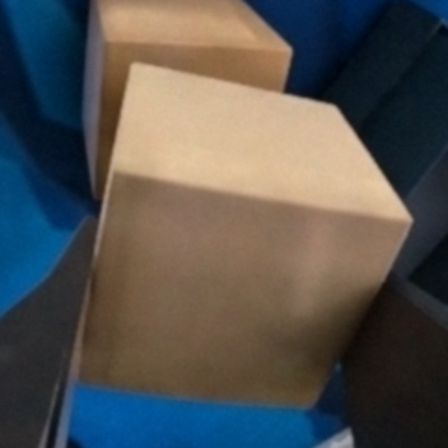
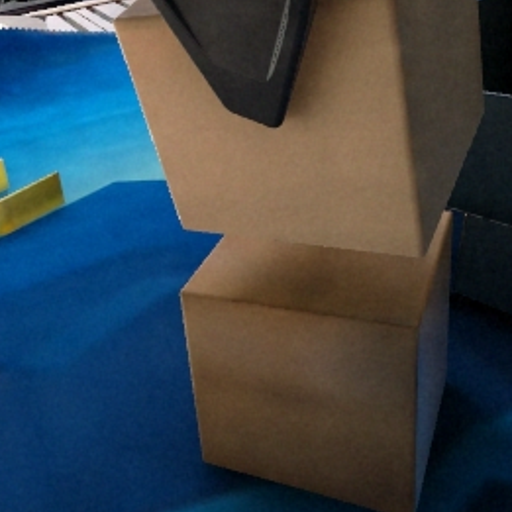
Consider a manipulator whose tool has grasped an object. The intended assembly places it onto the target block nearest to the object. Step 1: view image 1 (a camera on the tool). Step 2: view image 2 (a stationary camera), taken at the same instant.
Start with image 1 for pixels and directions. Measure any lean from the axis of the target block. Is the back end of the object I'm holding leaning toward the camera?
Yes.
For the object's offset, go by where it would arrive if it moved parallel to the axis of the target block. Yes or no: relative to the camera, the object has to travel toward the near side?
Yes
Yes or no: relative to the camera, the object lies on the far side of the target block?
Yes
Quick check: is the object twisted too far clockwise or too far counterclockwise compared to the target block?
clockwise
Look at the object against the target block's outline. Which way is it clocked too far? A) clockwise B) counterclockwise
A
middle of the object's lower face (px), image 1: (211, 176)
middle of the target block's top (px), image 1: (190, 127)
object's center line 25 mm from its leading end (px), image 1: (218, 224)
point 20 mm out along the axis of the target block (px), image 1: (205, 161)
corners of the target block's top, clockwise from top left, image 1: (104, 38), (294, 48), (258, 197), (93, 201)
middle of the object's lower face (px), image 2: (333, 171)
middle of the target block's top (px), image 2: (320, 249)
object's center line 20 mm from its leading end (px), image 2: (320, 105)
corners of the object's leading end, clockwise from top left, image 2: (270, 111), (485, 111), (425, 260), (181, 231)
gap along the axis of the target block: 2.3 cm
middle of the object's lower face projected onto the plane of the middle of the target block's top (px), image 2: (335, 248)
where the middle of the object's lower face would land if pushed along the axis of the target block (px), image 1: (193, 137)
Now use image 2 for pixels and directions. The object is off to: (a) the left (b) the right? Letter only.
b
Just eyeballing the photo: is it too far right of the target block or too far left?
It's too far right.
